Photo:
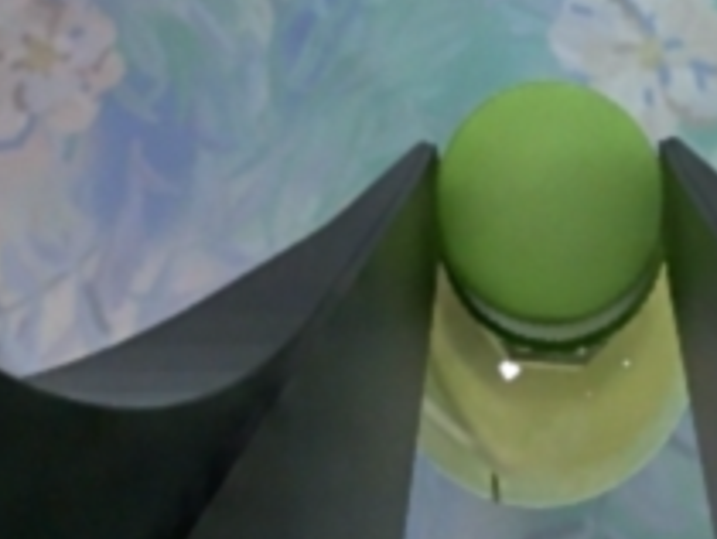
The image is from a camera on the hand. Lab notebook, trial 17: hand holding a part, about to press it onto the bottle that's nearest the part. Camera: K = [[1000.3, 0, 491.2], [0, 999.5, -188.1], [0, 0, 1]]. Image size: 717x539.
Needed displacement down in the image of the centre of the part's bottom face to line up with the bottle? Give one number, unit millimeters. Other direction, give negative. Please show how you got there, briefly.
Bottom at [551, 222], bottle at [552, 267]
Gap along the axis ≈ 8.2 mm
Pushed straight on, it lands at [548, 231]
Its miss has a component of 36.0 px up in the image
Scale that way ≈ 7.3 px/mm
Offset = 36.0 / 7.3 = 4.9 mm
Answer: 4.9

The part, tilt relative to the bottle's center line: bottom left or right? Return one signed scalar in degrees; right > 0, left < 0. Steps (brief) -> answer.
Bottom at [551, 222]
10 mm back along its center line: [550, 208]
If it were straight, that would be at [556, 210]
The difference has a component of 5.7 px left
At about 7.46 px/mm, that's 5.7 / 7.46 = 0.8 mm
Its top leans asin(0.8 / 10) = 5° that way, so its bottom points right
Answer: 5

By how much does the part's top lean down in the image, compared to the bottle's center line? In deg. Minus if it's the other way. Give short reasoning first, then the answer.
Bottom at [551, 222]
10 mm back along its center line: [550, 208]
If it were straight, that would be at [556, 210]
The difference has a component of 1.2 px up in the image
At about 7.92 px/mm, that's 1.2 / 7.92 = 0.2 mm
Its top leans asin(0.2 / 10) = 1° that way, so its bottom points down in the image
Answer: -1
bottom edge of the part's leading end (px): [555, 354]
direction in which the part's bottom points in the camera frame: [0.07, 0.53, 0.85]
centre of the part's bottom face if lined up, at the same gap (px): [556, 259]
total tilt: 4°
